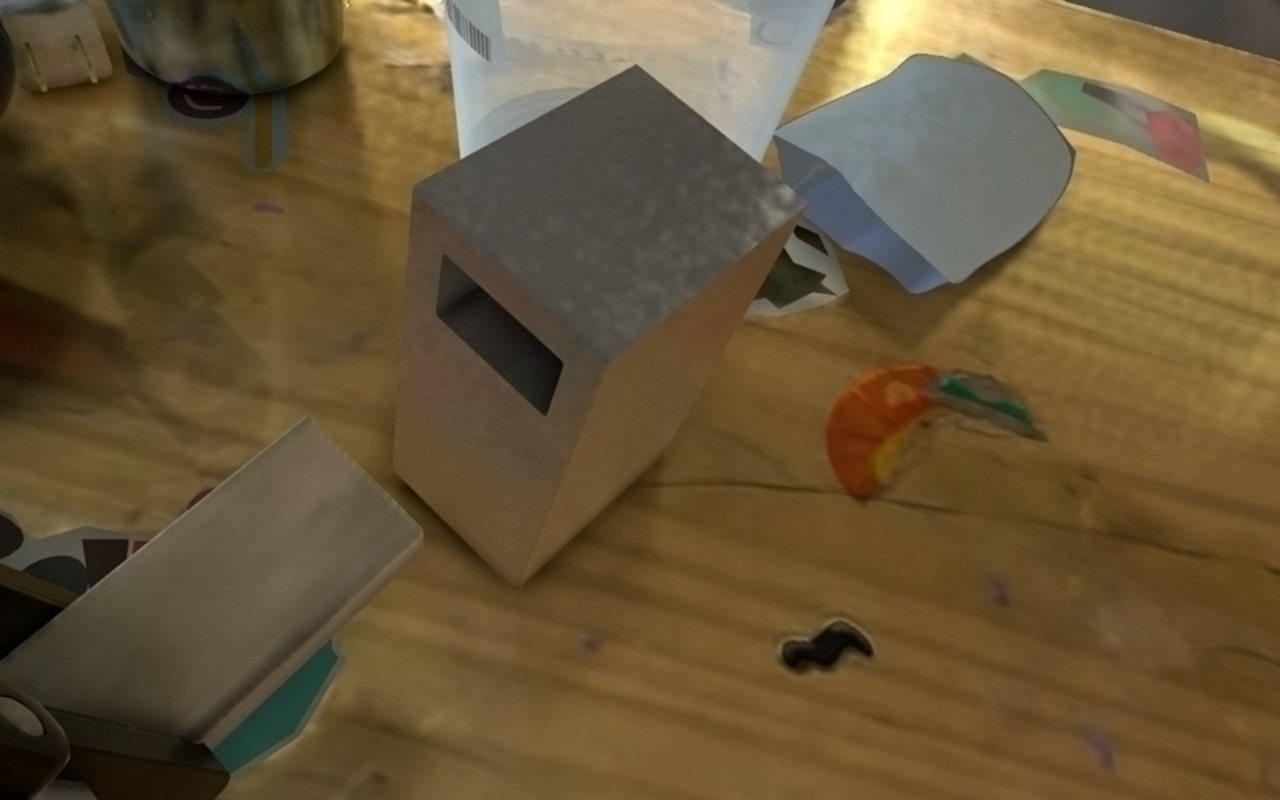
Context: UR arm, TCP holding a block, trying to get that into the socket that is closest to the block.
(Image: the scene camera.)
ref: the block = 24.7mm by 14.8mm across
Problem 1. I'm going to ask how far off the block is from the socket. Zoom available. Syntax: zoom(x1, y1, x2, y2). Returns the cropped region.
zoom(0, 130, 660, 790)
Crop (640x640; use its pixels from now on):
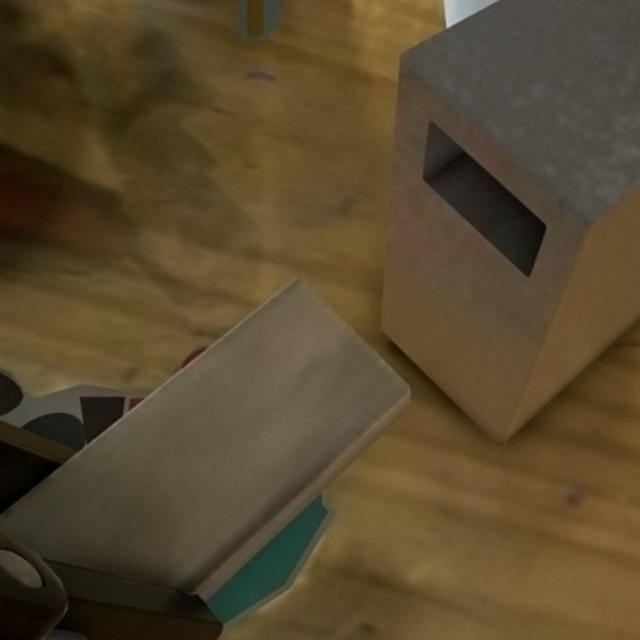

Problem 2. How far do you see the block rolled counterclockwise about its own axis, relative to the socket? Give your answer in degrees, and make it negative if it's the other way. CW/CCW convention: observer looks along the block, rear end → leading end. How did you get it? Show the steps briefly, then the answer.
Across its leading end, its midline runs from (303, 290) to (412, 398)
Matched to the socket, that would run from (304, 293) to (411, 396)
So it's rolled about 6° clockwise
So: -6

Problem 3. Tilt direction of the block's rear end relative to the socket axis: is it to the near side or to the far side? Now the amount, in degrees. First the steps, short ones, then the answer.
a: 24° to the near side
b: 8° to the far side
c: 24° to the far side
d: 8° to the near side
If it were straight, the block would be seen about 73° from end-on
It's seen about 81° from end-on
Its rear end leans 81 - 73 = 8° to the far side, so its leading end points to the near side
So: b

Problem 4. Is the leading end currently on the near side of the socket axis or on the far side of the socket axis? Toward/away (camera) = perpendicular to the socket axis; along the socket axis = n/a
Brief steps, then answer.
Leading end at (357, 344), socket at (480, 201)
Gap along the axis ≈ 25.7 mm
Pushed straight in, it lands at (475, 255)
Its miss has a component of 36.6 px to the far side
Scale that way ≈ 2.76 px/mm
Offset = 36.6 / 2.76 = 13.3 mm
So: far side

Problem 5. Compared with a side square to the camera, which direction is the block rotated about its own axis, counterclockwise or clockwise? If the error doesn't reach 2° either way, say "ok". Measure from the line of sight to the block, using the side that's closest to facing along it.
counterclockwise

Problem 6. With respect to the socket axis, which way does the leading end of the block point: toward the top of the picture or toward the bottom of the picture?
up

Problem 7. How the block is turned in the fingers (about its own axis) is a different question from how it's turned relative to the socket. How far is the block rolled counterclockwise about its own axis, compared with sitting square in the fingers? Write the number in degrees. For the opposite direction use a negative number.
-16
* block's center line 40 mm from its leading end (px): (133, 538)
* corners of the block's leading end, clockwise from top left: (298, 274), (412, 387), (411, 408), (307, 305)
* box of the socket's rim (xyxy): [422, 118, 547, 279]
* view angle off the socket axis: 62°
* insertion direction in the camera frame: [0.64, -0.55, 0.54]
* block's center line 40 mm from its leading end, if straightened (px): (116, 523)
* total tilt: 9°
